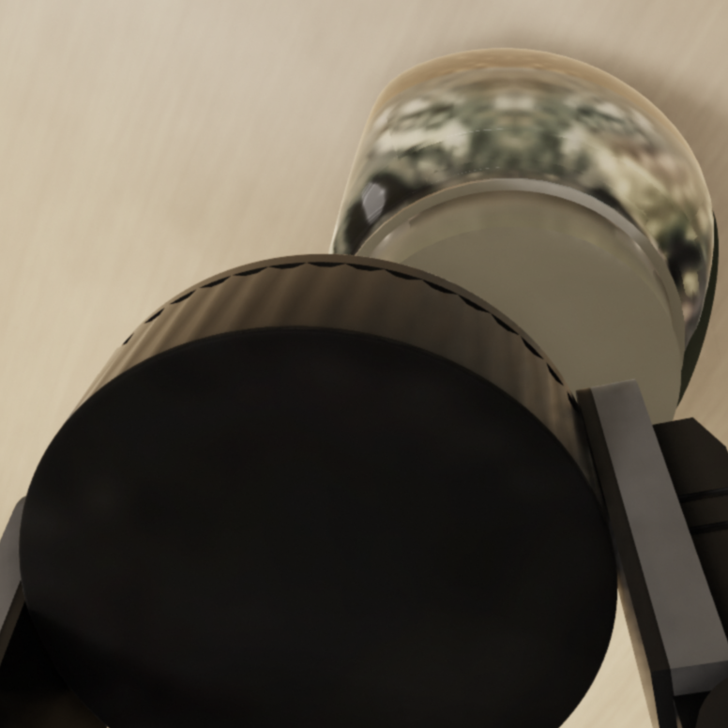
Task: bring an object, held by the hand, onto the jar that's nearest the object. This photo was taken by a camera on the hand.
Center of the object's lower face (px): [335, 493]
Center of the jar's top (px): [506, 388]
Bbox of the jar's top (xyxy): [337, 226, 680, 529]
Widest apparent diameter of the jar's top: 343 px
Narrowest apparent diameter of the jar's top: 299 px
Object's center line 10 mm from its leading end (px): [326, 544]
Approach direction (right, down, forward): [0.06, -0.39, 0.92]
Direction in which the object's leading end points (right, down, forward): [0.06, -0.39, 0.92]
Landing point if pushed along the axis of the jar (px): [360, 360]
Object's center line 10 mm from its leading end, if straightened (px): [326, 544]

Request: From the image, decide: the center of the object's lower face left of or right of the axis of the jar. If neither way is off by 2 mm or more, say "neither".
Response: Left

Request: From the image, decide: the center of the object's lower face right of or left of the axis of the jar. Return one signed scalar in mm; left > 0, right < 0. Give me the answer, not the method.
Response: +23.6

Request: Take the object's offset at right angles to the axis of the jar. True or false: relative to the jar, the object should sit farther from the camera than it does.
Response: True

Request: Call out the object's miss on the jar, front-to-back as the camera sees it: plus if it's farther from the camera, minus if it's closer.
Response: -4.4 mm
